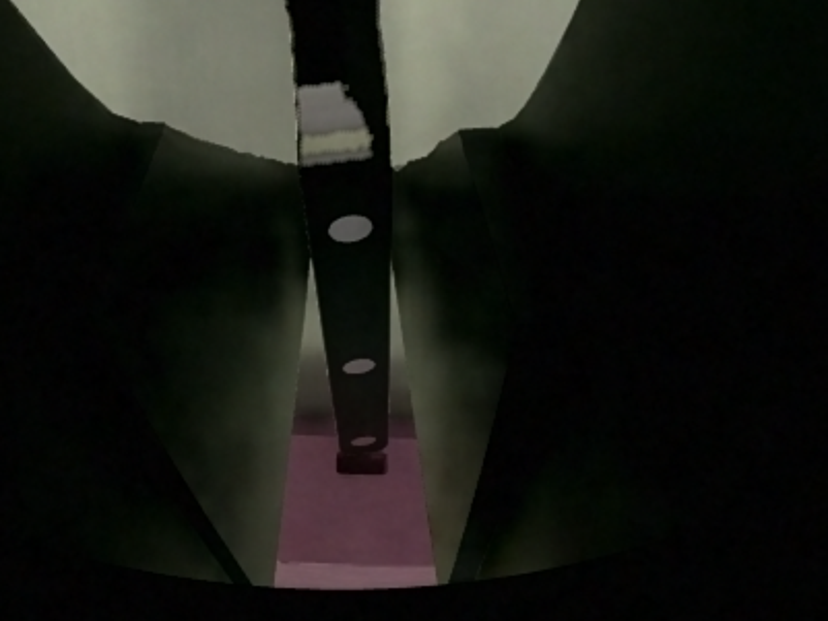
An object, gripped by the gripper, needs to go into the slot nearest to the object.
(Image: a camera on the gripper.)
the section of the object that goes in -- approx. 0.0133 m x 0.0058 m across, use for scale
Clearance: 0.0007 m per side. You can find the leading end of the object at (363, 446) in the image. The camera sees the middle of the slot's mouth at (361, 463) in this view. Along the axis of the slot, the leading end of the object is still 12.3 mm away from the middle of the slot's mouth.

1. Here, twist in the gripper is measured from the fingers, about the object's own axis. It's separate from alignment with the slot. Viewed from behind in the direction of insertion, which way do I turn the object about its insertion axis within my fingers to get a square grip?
Clockwise

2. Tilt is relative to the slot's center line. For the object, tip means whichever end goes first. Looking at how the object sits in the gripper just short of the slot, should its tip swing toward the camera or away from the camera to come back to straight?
Its tip should swing 5.6° toward the camera.

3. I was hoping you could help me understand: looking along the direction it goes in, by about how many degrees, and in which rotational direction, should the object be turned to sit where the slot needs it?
8.5° clockwise

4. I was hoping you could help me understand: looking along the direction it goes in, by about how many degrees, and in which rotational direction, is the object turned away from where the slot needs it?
8.5° counterclockwise

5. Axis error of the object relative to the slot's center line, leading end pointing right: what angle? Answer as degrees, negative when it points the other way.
3.4
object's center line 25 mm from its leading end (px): (361, 413)
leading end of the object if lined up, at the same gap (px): (364, 446)
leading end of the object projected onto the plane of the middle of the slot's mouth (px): (360, 463)
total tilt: 6.6°
